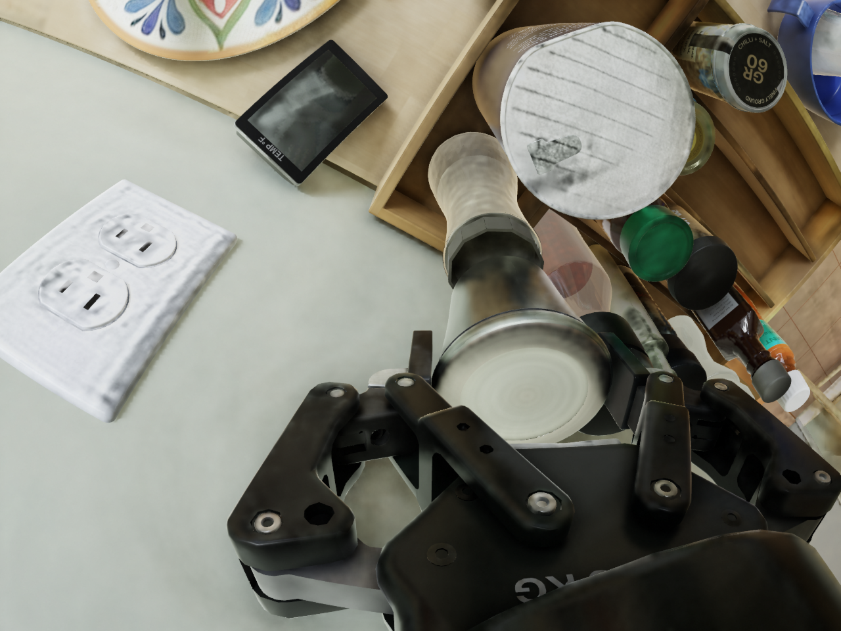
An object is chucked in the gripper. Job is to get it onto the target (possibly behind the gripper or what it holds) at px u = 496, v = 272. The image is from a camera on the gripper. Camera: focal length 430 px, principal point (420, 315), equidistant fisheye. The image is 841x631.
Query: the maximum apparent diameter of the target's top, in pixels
96 px
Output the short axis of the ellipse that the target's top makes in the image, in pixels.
82 px
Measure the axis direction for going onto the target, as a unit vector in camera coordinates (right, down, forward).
[0.03, -0.60, 0.80]
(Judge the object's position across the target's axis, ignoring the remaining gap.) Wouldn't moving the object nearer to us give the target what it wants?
Yes
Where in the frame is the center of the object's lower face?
(502, 302)
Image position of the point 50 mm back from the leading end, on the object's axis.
(520, 376)
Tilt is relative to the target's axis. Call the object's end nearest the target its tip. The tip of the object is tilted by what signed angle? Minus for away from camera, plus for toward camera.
-2°
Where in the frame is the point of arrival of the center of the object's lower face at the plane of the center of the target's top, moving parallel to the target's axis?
(501, 297)
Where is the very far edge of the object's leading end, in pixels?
(511, 342)
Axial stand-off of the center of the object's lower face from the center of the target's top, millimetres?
4 mm
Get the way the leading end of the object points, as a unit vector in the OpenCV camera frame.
[0.03, -0.56, 0.83]
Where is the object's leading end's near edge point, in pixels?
(492, 256)
